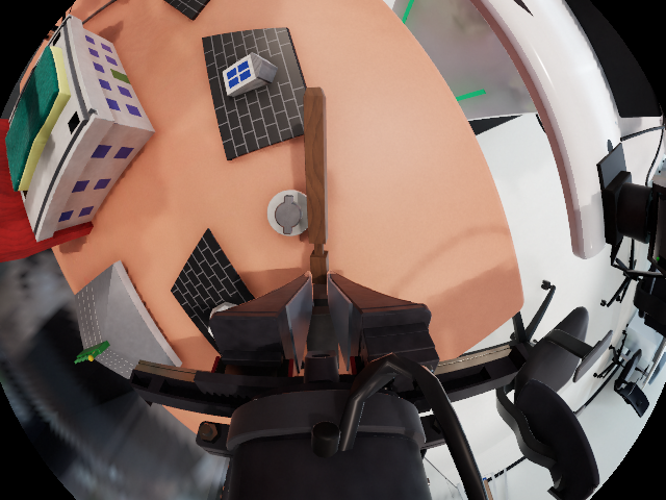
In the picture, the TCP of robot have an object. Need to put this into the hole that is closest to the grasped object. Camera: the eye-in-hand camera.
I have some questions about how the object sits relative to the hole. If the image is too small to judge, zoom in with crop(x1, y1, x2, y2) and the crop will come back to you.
crop(260, 210, 370, 320)
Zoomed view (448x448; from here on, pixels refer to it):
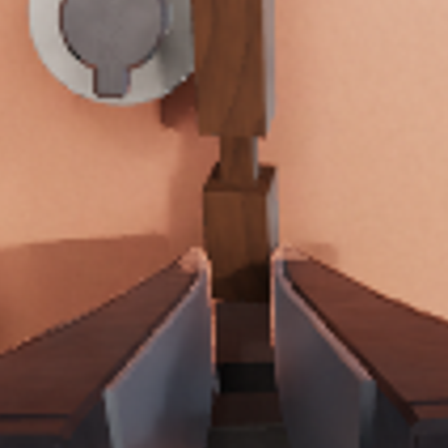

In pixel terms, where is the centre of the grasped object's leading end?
(244,285)

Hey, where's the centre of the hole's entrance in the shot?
(249,377)

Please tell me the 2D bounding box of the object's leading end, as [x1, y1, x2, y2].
[208, 265, 280, 305]

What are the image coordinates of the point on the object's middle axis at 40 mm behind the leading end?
(235,50)

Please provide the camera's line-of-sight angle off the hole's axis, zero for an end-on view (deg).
62°

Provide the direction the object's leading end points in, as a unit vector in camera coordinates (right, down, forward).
[0.01, 0.88, 0.47]

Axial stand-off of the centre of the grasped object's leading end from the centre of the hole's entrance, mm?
14.8 mm

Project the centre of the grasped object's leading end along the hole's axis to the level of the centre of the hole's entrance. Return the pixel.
(249,367)

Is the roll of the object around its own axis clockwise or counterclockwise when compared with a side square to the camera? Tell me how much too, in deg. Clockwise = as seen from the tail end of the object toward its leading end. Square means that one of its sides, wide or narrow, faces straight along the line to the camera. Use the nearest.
Can't tell exactly from this view: probably between 17° clockwise and 15° counterclockwise. I'd look again from closer, or from another side.

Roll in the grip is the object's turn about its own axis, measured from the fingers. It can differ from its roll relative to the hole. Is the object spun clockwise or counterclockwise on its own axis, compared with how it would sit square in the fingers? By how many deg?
Unclear from this view: probably between 39° clockwise and 7° clockwise. A closer look or another angle would help.

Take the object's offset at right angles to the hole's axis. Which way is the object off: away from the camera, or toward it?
away

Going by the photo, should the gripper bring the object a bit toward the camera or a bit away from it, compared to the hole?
A bit toward the camera, 3.4 mm.

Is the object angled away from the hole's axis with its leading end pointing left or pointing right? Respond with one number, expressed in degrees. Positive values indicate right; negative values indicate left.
0

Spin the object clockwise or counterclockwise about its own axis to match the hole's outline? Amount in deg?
Can't tell exactly from this view: somewhere between 2° clockwise and 31° counterclockwise. A closer look or another angle would help.

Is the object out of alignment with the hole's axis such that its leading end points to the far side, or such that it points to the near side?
Far side

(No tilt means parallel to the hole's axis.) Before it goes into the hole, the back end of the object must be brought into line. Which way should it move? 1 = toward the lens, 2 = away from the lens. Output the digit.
2

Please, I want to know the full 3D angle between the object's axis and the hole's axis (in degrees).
13°
